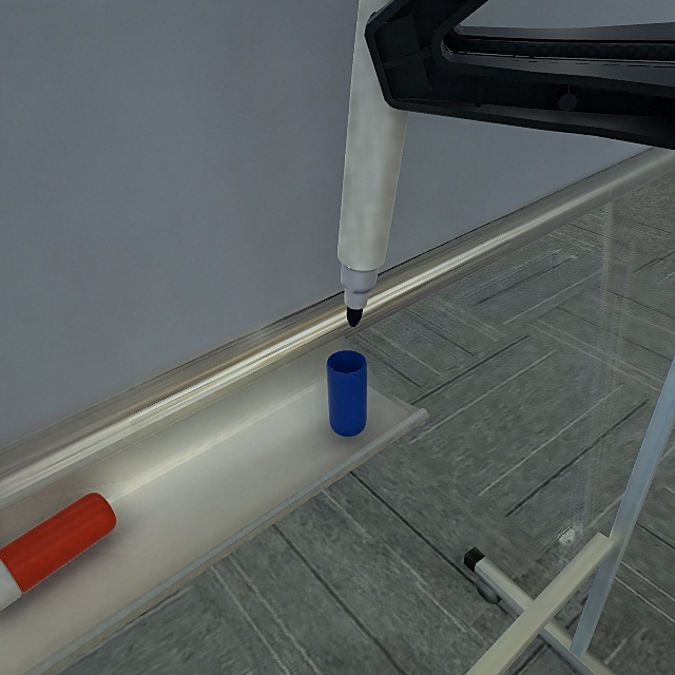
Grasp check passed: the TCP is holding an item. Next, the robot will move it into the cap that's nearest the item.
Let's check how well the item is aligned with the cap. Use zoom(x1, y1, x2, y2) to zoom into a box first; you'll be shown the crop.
zoom(220, 210, 480, 470)
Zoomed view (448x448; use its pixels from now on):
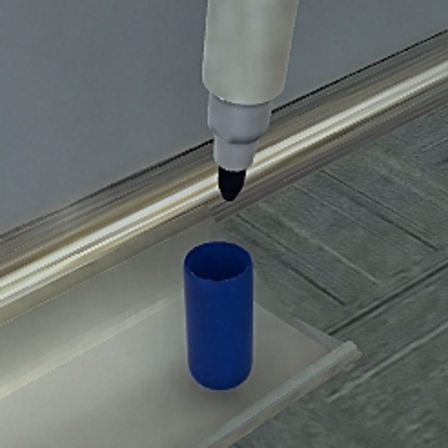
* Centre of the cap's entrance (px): (217, 261)
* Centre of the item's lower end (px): (228, 199)
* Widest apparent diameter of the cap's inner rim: 59 px
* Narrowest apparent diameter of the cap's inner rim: 36 px
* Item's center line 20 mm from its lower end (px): (243, 83)
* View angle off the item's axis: 50°
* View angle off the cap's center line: 52°
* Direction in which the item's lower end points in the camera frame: [-0.08, 0.75, 0.66]
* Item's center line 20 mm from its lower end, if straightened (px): (229, 74)
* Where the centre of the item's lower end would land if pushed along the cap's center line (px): (228, 265)
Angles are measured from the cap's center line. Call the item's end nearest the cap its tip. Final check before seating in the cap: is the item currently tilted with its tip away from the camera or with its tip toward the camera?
It is tilted with its tip 6° away from the camera.
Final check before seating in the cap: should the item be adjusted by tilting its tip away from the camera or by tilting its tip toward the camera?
It should be adjusted by tilting its tip 6° toward the camera.
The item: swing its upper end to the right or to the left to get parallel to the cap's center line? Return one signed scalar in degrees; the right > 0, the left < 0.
-5
